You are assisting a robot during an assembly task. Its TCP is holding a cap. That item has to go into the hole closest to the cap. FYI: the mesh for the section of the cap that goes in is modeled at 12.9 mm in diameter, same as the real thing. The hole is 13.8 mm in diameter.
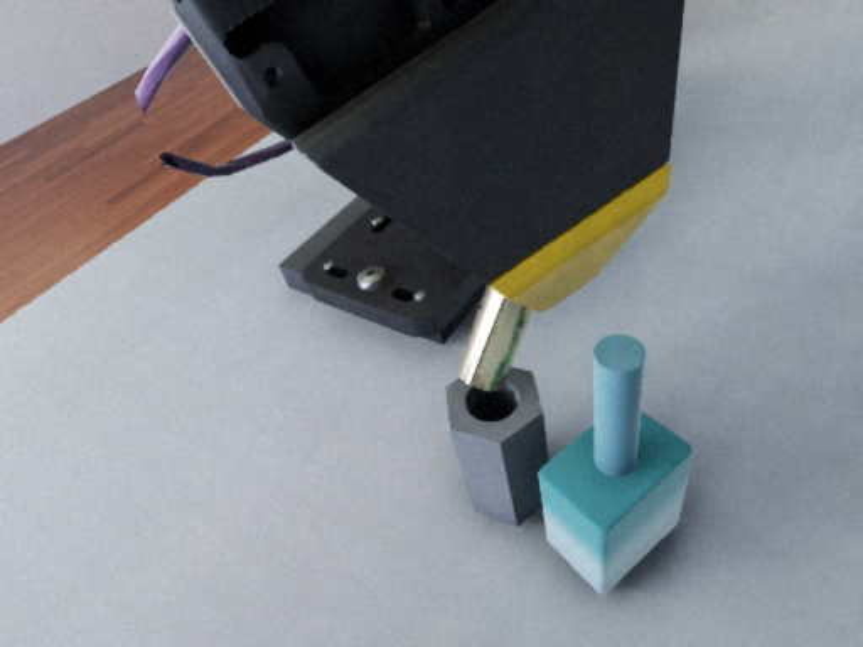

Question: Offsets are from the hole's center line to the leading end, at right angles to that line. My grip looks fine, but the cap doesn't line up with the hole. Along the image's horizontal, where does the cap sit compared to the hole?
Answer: To the left of it.
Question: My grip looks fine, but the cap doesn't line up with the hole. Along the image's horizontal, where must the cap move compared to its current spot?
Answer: To the right of it.
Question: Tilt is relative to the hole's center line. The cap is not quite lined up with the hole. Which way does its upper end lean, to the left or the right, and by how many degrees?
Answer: To the right, 30°
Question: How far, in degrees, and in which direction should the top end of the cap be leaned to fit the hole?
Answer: 30° to the left
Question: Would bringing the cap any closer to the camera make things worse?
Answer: No
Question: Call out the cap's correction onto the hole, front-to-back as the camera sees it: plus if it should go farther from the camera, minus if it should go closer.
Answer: -3 mm
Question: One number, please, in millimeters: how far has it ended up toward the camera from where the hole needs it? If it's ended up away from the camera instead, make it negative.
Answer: -3 mm
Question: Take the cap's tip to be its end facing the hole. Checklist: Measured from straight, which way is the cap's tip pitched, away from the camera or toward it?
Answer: The tip is pitched 21° toward the camera.
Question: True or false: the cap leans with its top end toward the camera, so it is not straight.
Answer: False
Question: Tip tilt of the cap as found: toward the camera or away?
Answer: As found, the tip is tilted 21° toward the camera.
